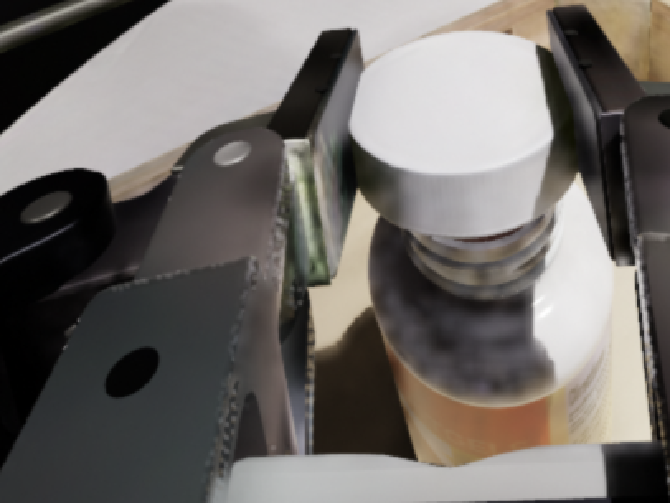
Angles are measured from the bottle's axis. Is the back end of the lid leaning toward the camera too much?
No
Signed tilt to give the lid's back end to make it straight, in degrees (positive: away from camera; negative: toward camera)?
-10°
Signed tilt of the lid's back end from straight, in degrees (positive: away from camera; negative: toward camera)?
+10°
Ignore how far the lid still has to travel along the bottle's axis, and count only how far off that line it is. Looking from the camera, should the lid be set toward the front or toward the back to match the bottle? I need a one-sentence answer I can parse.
It should be set toward the back.
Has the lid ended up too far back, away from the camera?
No
